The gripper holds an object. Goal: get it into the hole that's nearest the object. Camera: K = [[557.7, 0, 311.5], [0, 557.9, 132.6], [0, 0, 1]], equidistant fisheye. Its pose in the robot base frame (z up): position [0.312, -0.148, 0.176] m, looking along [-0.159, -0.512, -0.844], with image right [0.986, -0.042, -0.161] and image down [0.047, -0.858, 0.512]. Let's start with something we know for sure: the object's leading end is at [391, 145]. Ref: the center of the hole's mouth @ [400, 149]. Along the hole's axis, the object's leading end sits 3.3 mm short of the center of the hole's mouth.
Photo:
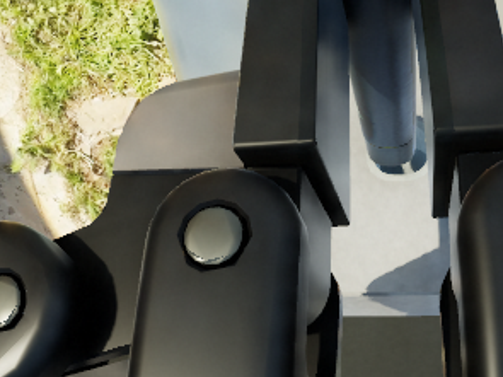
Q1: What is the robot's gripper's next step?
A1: Tilt the object's tail end 3.1 deg left and 3.3 deg to the far side, pivoting on its leading end. Shift the object 1.8 mm right. Then push it straight in.
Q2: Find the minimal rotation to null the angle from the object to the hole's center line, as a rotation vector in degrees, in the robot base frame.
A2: [-2, -2, 3]
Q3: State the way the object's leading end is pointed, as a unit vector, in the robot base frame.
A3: [0.04, -0.82, -0.58]
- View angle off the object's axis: 22.9 deg
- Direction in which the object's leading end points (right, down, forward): [0.17, 0.41, 0.90]
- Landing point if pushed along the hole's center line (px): [392, 151]
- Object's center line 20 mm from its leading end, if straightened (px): [380, 99]
